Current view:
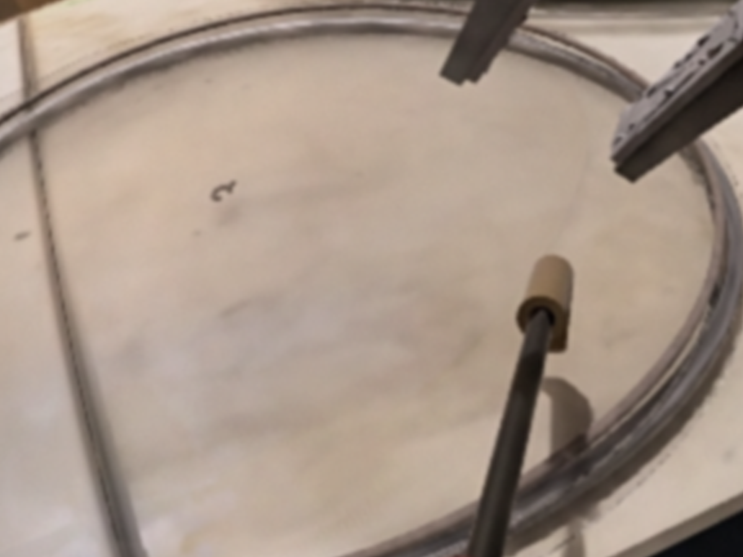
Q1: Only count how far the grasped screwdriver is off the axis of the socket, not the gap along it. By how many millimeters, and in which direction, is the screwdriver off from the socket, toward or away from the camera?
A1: 2.0 mm toward the camera

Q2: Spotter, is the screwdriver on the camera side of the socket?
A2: Yes

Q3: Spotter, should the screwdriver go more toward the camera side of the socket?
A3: No

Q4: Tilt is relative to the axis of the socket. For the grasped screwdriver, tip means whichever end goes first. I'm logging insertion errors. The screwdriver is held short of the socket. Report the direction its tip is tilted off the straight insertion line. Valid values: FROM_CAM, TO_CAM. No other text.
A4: TO_CAM
